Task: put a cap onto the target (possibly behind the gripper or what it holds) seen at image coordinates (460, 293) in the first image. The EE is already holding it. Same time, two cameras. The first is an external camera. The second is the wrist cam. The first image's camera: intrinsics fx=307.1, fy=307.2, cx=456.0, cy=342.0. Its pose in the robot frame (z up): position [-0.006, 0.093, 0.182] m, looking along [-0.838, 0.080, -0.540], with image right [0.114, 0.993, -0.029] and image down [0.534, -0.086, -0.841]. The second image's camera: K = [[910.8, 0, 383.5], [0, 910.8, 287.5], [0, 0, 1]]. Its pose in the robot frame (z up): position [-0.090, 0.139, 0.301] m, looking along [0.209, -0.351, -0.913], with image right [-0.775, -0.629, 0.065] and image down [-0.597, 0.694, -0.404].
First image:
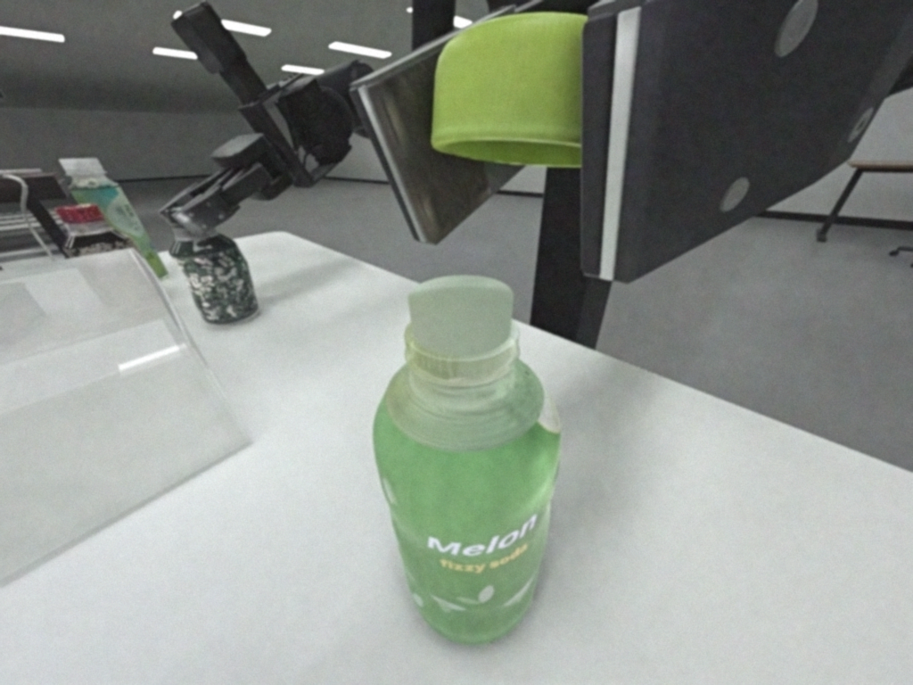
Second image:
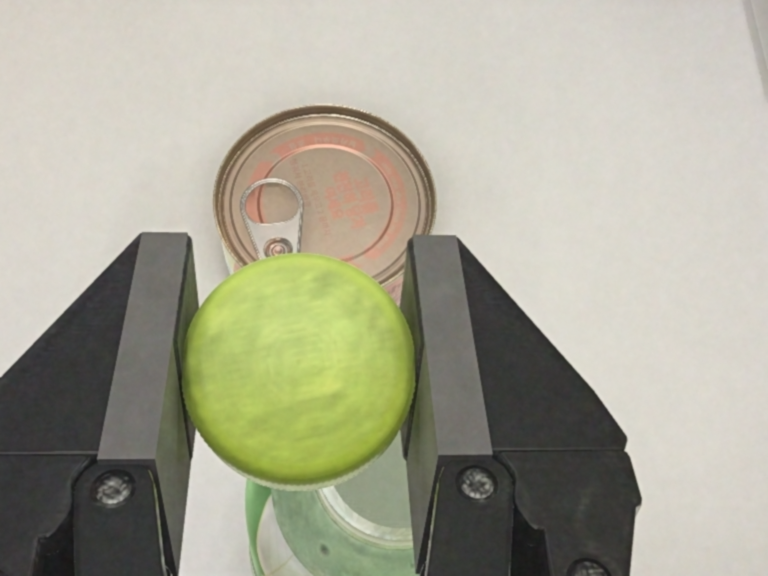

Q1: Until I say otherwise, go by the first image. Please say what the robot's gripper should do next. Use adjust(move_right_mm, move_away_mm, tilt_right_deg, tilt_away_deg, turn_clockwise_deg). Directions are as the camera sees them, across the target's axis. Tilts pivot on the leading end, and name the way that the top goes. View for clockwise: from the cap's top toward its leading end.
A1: adjust(-12.3, 11.6, -6, -7, 0)
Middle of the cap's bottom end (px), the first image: (526, 155)
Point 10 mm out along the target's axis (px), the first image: (459, 253)
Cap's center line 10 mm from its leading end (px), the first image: (538, 76)
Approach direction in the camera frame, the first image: [0.03, 0.84, 0.54]
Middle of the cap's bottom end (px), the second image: (300, 376)
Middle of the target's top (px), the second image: (404, 440)
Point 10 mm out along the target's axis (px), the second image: (409, 424)
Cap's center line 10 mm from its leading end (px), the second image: (299, 364)
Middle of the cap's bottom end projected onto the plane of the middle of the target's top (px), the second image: (304, 431)
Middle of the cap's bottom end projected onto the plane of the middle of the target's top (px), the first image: (513, 315)
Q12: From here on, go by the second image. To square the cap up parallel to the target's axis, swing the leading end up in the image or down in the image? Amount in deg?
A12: 9° down
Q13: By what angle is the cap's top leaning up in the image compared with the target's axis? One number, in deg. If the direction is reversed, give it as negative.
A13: -9
